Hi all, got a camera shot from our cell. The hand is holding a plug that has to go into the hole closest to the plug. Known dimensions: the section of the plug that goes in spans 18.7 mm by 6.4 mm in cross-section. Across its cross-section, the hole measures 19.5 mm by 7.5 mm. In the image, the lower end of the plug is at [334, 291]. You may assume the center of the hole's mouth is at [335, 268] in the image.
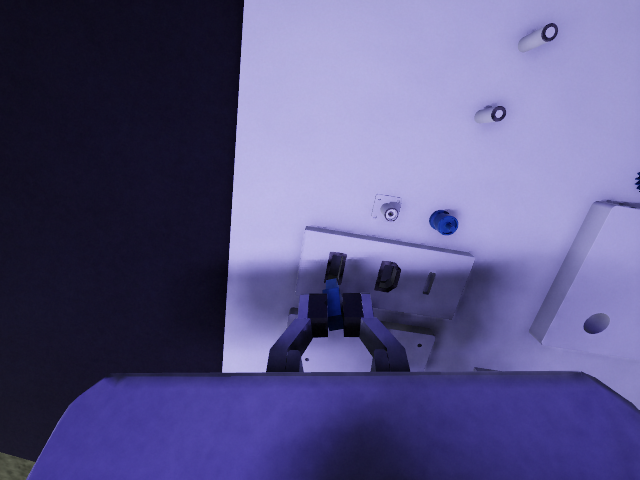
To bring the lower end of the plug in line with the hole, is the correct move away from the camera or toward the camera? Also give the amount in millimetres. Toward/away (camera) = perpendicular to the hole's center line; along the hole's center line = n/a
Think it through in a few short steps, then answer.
Leading end at [334, 291], hole at [335, 268]
Gap along the axis ≈ 23.8 mm
Pushed straight in, it lands at [333, 274]
Its miss has a component of 5.3 px away from the camera
Scale that way ≈ 1.32 px/mm
Offset = 5.3 / 1.32 = 4.0 mm
Answer: 4.0 mm toward
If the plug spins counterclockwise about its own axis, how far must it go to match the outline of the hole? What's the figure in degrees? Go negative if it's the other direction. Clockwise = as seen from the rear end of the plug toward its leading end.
-24
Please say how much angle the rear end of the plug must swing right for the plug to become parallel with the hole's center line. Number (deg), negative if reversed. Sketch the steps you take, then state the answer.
Leading end at [334, 291]
20 mm back along its center line: [335, 314]
If it were straight, that would be at [335, 310]
The difference has a component of 0.9 px left
At about 1.84 px/mm, that's 0.9 / 1.84 = 0.5 mm
Its rear end leans asin(0.5 / 20) = 1° that way, so its leading end points right
Answer: 1
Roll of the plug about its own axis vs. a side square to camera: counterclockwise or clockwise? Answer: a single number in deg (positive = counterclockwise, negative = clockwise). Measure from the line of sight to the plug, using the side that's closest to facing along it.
13
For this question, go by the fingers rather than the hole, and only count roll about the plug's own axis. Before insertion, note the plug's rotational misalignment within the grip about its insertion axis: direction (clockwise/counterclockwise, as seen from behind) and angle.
Counterclockwise, 13°
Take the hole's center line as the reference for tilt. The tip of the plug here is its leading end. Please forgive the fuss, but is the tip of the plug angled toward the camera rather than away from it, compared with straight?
Yes
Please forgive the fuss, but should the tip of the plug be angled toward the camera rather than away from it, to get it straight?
No
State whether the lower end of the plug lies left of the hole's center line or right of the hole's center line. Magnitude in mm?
1.3 mm left
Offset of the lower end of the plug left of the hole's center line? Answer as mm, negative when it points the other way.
1.3
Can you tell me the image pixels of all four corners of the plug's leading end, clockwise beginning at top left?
[325, 280], [336, 278], [343, 302], [333, 304]
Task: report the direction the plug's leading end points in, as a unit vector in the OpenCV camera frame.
[0.04, -0.45, 0.89]
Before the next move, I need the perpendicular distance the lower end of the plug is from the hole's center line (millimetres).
4.3
